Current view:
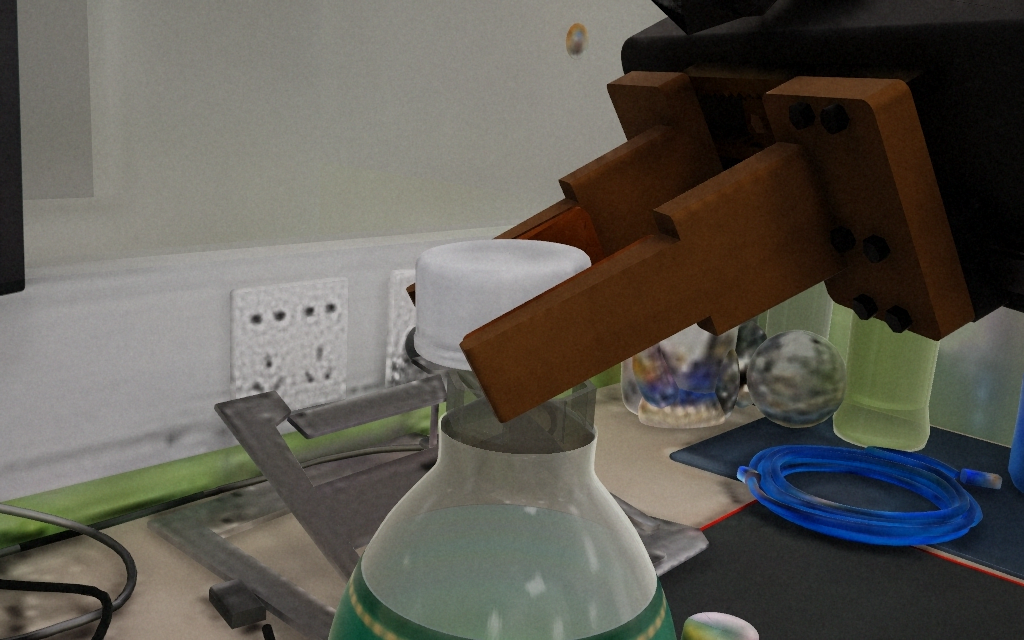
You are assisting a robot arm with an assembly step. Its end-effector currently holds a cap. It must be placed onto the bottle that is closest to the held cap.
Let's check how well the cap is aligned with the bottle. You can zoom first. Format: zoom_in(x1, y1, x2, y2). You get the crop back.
zoom_in(380, 150, 720, 490)
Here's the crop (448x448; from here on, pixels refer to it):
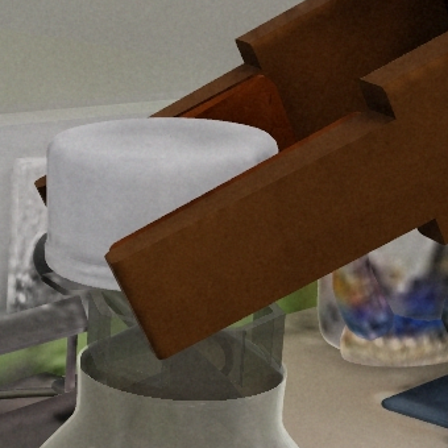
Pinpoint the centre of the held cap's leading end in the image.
[163, 258]
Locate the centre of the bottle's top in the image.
[186, 302]
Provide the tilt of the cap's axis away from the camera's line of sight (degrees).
74 deg
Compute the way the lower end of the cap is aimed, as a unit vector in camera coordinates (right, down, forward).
[0.01, 0.97, 0.26]
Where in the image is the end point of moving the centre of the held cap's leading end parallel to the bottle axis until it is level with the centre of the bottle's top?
[161, 289]
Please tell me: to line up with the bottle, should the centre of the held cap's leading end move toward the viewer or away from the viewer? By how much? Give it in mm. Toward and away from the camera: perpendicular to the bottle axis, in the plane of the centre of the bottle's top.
toward, 4.9 mm
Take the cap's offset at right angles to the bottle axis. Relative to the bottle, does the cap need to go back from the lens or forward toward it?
Forward toward the lens, 4.9 mm.
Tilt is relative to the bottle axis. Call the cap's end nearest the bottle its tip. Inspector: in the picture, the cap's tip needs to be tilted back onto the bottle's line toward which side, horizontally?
Left
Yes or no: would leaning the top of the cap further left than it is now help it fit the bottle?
no
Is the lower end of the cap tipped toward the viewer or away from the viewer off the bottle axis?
away
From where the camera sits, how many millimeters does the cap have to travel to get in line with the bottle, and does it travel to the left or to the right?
3.3 mm, to the right
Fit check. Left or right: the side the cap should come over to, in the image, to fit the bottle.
Right
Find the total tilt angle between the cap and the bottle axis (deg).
4 deg
